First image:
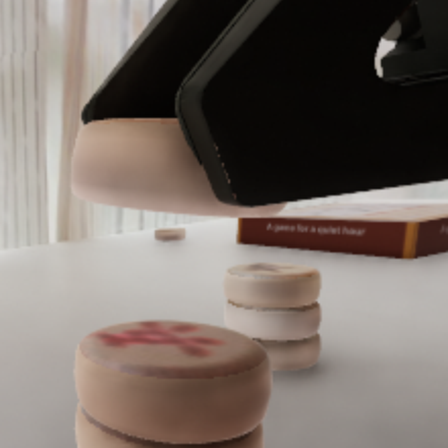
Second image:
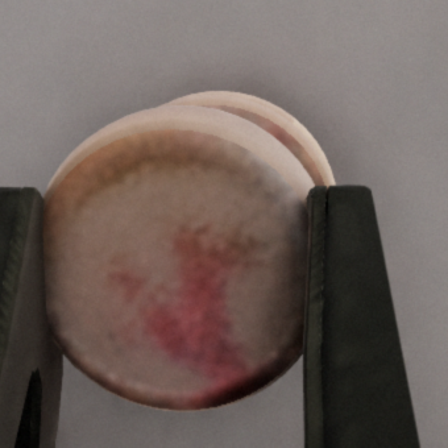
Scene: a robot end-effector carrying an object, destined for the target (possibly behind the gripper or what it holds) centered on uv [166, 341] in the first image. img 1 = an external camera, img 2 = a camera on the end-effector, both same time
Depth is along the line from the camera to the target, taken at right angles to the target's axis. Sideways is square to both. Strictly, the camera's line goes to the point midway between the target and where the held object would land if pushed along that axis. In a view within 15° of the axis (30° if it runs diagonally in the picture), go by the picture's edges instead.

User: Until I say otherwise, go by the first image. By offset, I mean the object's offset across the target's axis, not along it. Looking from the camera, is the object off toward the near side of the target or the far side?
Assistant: Near side
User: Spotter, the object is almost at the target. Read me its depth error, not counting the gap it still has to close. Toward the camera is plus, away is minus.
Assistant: +2 mm
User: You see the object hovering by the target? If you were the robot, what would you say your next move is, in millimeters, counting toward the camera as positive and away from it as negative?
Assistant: -2 mm
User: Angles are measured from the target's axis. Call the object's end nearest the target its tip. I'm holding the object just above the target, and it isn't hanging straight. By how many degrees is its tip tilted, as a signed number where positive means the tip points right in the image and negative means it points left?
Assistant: -9°
